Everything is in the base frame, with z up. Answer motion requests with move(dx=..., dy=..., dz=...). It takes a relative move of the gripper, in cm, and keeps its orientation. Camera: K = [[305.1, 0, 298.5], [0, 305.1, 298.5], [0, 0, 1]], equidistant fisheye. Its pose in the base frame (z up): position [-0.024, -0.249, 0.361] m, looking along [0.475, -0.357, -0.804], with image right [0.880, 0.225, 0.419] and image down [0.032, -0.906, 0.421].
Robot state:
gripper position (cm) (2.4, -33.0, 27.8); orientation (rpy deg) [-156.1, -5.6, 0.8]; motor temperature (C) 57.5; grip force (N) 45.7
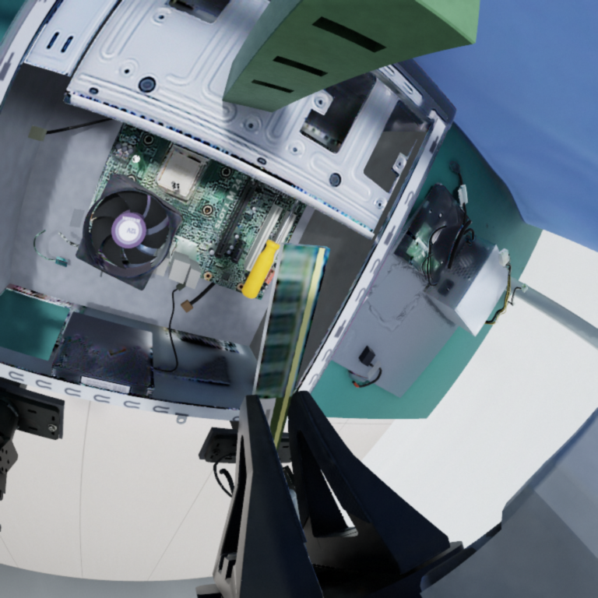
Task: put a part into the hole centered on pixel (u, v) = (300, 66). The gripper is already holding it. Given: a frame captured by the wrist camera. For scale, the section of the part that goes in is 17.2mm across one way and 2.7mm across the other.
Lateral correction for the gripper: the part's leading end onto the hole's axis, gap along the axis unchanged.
move(dx=-0.6, dy=0.0, dz=-2.7)
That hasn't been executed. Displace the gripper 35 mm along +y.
move(dx=0.0, dy=3.5, dz=0.0)
